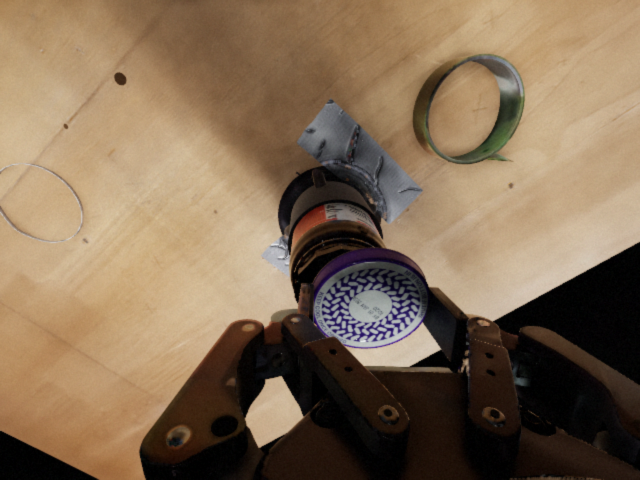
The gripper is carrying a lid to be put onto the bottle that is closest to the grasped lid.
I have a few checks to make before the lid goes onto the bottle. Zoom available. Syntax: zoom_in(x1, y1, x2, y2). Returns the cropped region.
zoom_in(250, 190, 480, 420)
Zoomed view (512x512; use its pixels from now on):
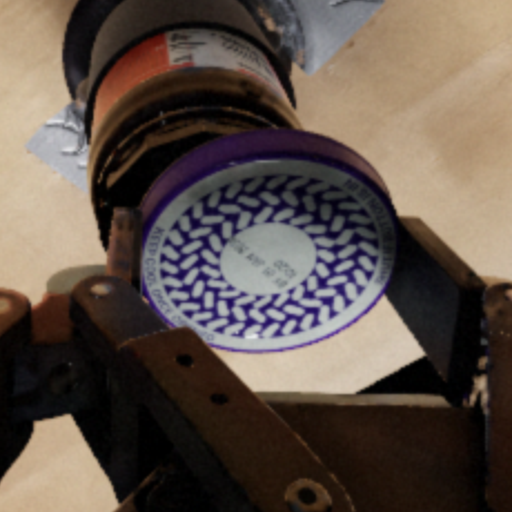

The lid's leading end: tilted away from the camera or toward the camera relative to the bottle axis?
Toward

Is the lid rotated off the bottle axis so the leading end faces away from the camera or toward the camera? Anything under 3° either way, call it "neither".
Toward

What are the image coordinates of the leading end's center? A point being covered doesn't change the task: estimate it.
[262, 237]

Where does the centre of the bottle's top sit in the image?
[208, 230]

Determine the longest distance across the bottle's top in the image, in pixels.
219 px

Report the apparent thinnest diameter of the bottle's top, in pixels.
181 px

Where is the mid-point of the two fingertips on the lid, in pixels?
[259, 237]

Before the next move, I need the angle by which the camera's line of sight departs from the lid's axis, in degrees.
41°

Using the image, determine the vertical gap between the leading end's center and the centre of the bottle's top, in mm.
9.2 mm

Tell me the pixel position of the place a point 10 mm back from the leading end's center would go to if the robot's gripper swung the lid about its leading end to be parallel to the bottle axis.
[269, 261]

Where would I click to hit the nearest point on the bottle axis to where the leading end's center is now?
[212, 250]

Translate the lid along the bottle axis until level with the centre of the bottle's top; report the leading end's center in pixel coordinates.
[256, 217]

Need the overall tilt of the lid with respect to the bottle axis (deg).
5°
